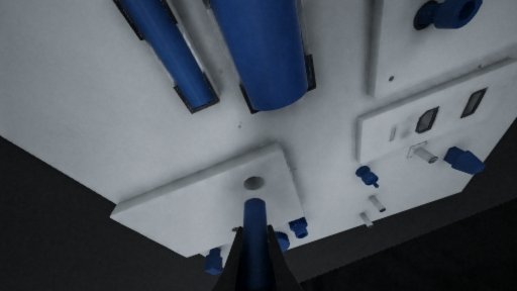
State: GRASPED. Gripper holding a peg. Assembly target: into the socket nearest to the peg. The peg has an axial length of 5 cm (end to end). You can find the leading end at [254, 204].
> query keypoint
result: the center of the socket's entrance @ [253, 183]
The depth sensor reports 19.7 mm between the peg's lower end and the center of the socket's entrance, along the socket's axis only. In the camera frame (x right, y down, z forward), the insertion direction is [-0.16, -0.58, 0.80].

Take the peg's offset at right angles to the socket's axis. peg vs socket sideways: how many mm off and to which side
2 mm, left
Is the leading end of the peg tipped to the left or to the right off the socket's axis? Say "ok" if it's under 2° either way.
right
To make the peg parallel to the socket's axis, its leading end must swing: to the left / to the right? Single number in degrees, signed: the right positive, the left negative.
-7
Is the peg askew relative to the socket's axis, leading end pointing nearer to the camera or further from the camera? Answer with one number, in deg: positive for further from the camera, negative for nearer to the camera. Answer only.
2
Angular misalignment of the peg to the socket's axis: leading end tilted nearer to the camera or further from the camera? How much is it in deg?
2° further
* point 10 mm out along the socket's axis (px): [255, 193]
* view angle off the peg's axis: 55°
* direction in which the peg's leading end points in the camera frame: [-0.04, -0.57, 0.82]
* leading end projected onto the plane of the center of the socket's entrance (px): [251, 183]
